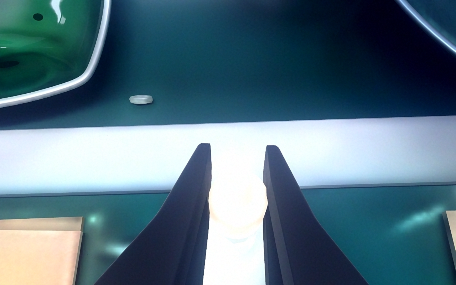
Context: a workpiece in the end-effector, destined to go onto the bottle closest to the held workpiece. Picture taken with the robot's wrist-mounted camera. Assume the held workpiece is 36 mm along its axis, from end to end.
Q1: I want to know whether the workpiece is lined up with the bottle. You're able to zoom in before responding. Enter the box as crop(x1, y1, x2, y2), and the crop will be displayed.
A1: crop(170, 140, 300, 270)
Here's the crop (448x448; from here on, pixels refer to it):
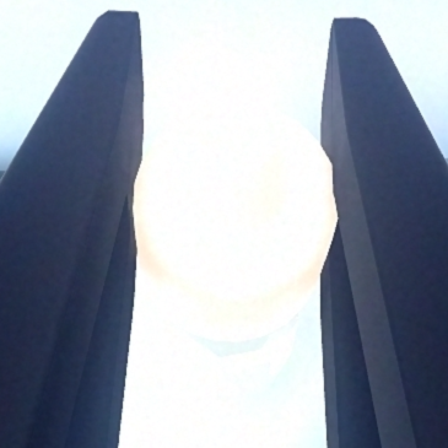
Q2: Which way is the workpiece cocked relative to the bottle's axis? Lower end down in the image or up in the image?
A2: up
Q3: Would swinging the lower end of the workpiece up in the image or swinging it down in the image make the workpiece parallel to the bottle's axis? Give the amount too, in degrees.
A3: down, 2.5°
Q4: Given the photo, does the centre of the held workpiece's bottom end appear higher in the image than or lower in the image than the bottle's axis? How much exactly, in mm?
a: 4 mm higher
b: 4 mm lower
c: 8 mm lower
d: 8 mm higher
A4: a
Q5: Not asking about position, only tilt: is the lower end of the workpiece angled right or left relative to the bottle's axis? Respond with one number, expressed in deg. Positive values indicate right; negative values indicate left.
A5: -0.1
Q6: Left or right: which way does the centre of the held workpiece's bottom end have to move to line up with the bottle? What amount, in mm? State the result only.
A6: 0 mm
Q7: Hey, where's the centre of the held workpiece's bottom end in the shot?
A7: (230, 247)
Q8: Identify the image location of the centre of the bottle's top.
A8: (229, 304)
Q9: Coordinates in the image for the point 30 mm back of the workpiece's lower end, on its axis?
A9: (230, 151)
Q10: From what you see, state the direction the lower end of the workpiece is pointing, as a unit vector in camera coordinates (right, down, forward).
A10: [0.02, 0.40, 0.92]
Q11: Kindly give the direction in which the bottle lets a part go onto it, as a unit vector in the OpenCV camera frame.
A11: [0.02, 0.43, 0.90]
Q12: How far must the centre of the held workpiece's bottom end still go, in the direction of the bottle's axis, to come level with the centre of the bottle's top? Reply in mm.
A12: Unclear when looking along the axis: about 0 to 12 mm. A look from the side would settle it.
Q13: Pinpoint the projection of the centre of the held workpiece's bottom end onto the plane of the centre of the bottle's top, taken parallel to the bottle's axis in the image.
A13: (230, 266)
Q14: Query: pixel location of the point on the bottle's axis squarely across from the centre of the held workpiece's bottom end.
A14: (229, 286)
